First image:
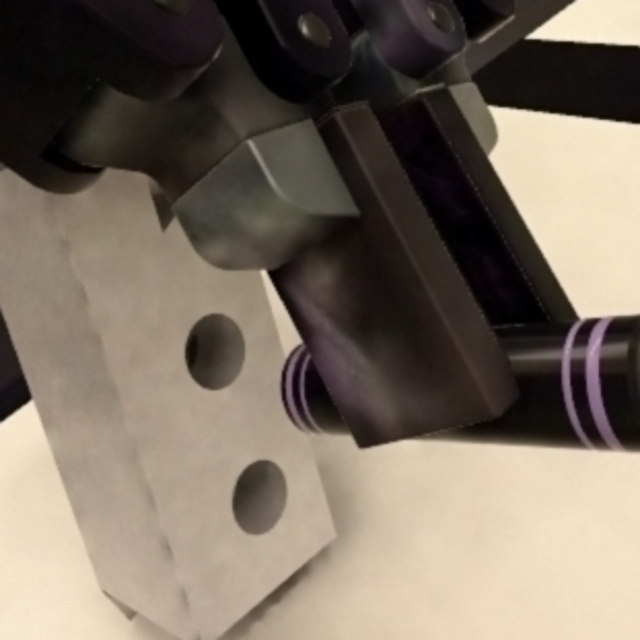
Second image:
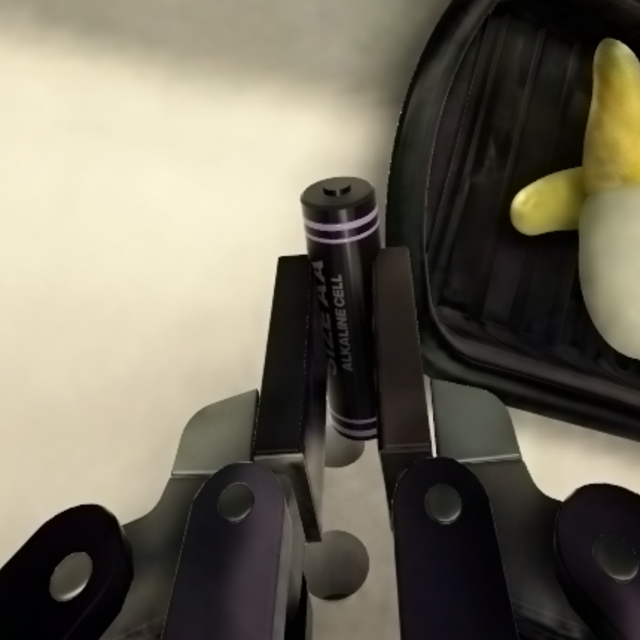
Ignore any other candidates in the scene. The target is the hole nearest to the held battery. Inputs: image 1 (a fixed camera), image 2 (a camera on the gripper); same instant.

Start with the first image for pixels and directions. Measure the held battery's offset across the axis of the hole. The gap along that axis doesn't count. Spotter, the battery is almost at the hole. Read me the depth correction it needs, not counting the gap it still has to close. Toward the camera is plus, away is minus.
-7.1 mm
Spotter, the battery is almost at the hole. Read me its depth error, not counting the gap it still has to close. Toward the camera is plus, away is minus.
+7.1 mm
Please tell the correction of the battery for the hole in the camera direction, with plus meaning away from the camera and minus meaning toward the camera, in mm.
+7.1 mm
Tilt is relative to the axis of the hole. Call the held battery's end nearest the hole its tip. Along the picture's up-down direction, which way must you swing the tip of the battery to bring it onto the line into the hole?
Upward
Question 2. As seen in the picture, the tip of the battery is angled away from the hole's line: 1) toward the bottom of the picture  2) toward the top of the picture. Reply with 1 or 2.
1
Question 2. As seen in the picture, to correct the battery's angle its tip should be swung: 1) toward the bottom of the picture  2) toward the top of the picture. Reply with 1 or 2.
2
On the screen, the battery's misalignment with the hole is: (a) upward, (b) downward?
(b) downward
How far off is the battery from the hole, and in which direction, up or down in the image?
4.6 mm down
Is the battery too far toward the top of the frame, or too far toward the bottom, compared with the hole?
Too far toward the bottom
